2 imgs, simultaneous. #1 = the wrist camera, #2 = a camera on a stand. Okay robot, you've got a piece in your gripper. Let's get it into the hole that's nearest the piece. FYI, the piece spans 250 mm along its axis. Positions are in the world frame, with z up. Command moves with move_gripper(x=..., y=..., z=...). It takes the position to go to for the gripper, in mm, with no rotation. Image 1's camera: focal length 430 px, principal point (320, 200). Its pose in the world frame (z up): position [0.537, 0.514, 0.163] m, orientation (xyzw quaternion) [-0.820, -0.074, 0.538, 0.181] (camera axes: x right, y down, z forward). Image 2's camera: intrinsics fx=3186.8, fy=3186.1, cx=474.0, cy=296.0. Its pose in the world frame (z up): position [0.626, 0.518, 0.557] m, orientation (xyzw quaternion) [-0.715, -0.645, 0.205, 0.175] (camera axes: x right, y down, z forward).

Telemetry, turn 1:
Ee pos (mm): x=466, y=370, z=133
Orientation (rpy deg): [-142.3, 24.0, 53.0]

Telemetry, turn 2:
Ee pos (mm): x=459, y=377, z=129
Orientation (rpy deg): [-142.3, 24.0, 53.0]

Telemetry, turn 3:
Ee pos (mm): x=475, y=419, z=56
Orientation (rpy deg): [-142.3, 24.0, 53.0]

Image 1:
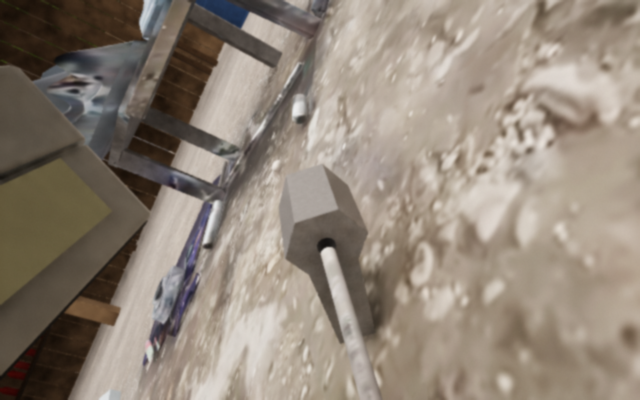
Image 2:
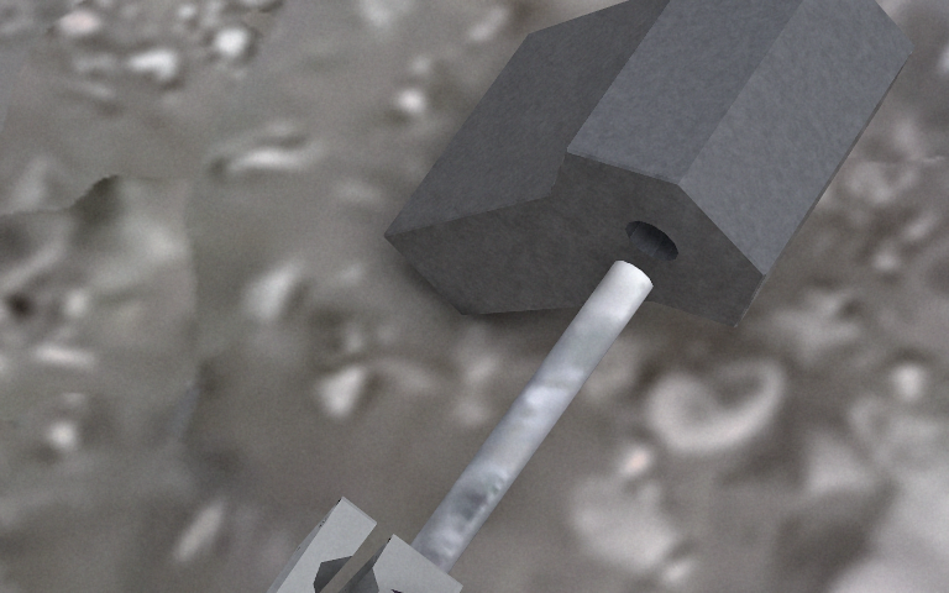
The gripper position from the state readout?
x=475, y=419, z=56

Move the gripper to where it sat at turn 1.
move_gripper(x=466, y=370, z=133)
